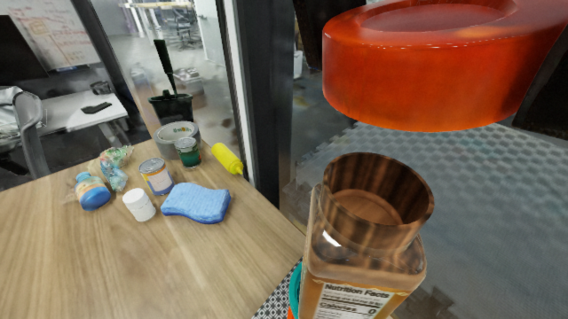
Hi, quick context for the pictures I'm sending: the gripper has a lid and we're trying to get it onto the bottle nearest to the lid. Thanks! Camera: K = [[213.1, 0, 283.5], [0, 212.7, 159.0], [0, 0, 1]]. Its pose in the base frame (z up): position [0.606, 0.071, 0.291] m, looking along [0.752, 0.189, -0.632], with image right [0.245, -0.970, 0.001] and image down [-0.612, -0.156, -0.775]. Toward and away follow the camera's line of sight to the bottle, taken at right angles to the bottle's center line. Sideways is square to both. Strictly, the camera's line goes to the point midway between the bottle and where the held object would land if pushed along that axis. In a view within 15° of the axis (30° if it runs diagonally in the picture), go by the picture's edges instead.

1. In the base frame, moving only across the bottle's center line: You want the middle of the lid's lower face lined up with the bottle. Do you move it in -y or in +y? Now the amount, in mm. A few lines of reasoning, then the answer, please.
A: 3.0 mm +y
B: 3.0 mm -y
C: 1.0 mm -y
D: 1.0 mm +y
Move right ≈ 1.5 mm, along [-0.29, -0.96, 0.00]
Move away from the camera ≈ -1.6 mm, along [0.96, -0.29, 0.00]
y: 1.5 × -0.96 + -1.6 × -0.29 = -1.0 mm
Final answer: C
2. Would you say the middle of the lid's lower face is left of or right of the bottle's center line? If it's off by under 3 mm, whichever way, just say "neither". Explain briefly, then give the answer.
Lower end at [409, 81], bottle at [376, 183]
Gap along the axis ≈ 35.6 mm
Pushed straight on, it lands at [372, 179]
Its miss has a component of 4.5 px left
Scale that way ≈ 3.02 px/mm
Offset = 4.5 / 3.02 = 1.5 mm
Final answer: neither
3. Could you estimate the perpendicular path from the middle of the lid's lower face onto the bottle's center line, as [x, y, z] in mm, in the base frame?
[-2.0, -1.0, 0.0]
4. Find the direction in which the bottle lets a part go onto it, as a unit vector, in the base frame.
[0.00, 0.00, -1.00]
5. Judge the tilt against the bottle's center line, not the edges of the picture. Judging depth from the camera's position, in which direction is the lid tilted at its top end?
Toward the camera's position
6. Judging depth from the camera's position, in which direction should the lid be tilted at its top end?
Away from the camera's position
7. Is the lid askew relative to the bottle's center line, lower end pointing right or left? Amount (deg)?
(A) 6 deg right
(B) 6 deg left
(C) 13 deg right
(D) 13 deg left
A
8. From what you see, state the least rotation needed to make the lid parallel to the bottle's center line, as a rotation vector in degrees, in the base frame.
[8, 6, 0]
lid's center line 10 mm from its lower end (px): [419, 38]
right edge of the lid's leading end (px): [529, 89]
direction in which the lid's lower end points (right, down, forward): [0.17, 0.72, 0.67]
